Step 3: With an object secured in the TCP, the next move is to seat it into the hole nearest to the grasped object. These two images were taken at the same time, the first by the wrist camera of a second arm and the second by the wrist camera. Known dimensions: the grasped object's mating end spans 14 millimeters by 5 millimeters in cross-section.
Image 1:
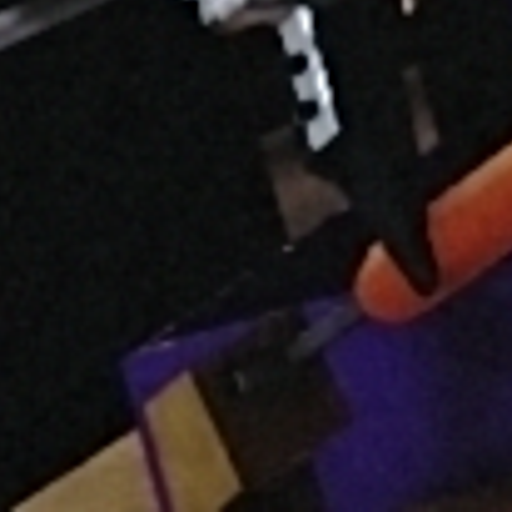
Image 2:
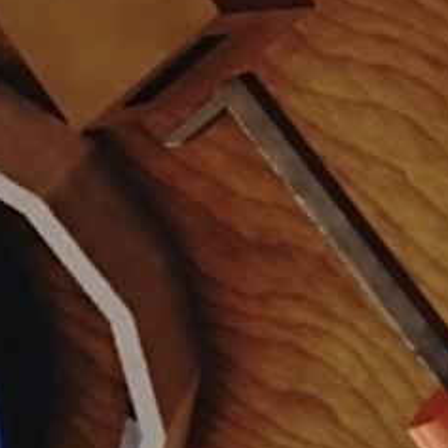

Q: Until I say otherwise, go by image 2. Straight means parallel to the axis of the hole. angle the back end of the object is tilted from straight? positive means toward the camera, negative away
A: -2°
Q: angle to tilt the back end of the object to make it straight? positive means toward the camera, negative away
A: +2°
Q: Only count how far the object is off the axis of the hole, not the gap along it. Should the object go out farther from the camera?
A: No
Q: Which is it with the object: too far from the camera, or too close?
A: Too far from the camera, 2.8 mm.
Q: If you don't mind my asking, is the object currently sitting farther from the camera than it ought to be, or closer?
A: farther
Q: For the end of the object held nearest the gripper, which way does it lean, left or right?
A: right
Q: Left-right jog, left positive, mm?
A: 0.7 mm
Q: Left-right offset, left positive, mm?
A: -0.7 mm
